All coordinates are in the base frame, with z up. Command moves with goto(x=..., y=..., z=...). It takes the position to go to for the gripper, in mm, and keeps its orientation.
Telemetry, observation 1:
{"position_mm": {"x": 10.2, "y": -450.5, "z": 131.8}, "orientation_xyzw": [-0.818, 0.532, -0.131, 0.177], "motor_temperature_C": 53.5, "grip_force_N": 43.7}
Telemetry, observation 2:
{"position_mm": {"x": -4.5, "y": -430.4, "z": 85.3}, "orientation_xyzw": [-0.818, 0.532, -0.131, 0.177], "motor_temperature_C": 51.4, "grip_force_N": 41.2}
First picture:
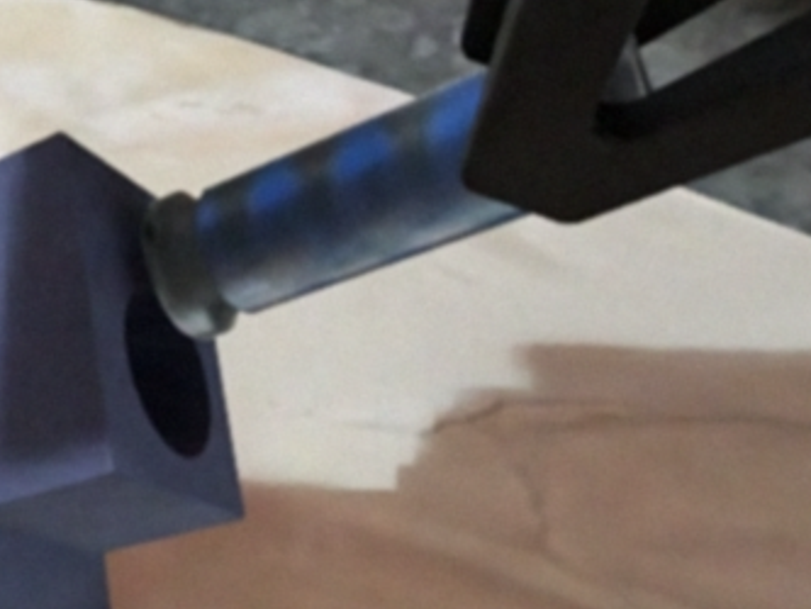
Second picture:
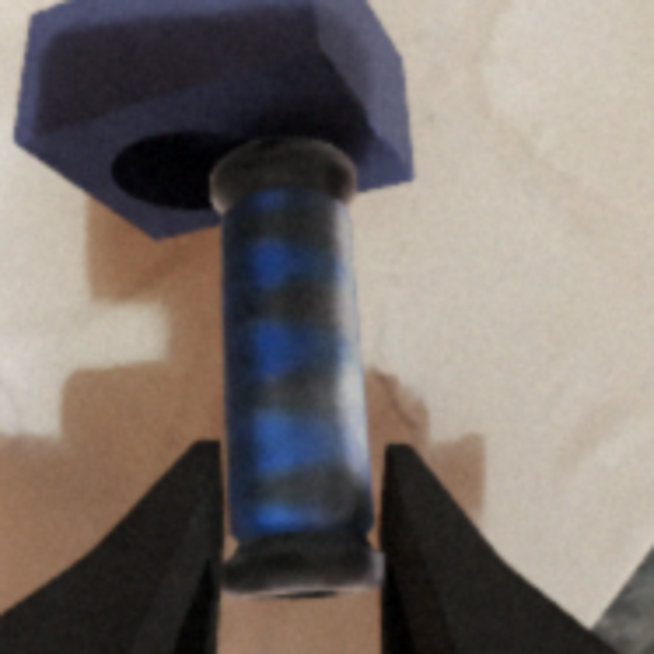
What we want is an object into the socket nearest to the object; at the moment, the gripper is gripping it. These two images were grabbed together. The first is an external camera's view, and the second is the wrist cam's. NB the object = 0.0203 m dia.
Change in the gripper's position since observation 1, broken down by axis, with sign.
{"x": -14.7, "y": 20.1, "z": -46.5}
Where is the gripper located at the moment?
{"x": -4.5, "y": -430.4, "z": 85.3}
